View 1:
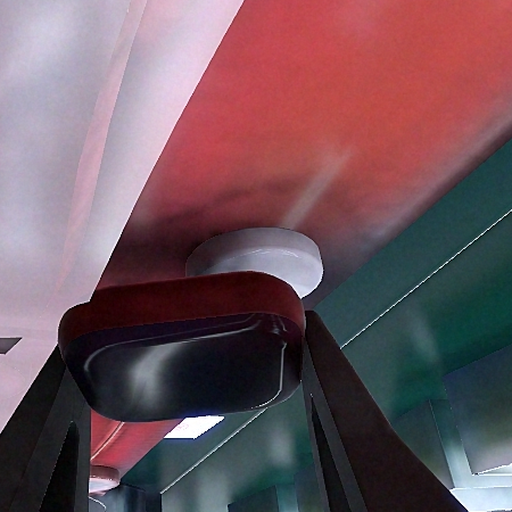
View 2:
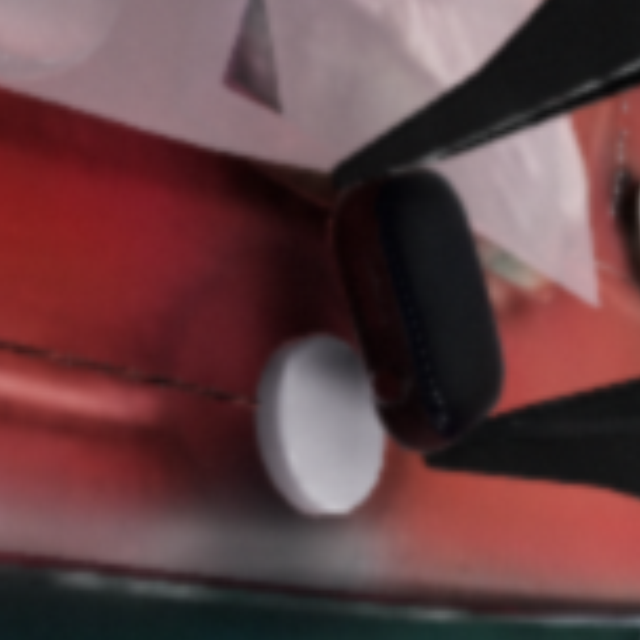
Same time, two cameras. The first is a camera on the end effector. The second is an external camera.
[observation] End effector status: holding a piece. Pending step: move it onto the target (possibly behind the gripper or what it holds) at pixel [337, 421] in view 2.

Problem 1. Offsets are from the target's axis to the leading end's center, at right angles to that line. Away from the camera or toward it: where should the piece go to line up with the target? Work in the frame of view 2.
Toward it

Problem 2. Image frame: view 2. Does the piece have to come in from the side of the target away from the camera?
Yes

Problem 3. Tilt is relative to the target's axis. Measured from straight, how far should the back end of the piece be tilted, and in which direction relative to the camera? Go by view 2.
7.4°, toward the camera

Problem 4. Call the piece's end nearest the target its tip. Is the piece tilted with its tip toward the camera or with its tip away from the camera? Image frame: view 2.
It's tilted 7.4° with its tip toward the camera.

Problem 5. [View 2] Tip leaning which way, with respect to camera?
Toward the camera.

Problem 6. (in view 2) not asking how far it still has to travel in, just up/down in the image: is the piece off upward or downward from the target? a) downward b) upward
b
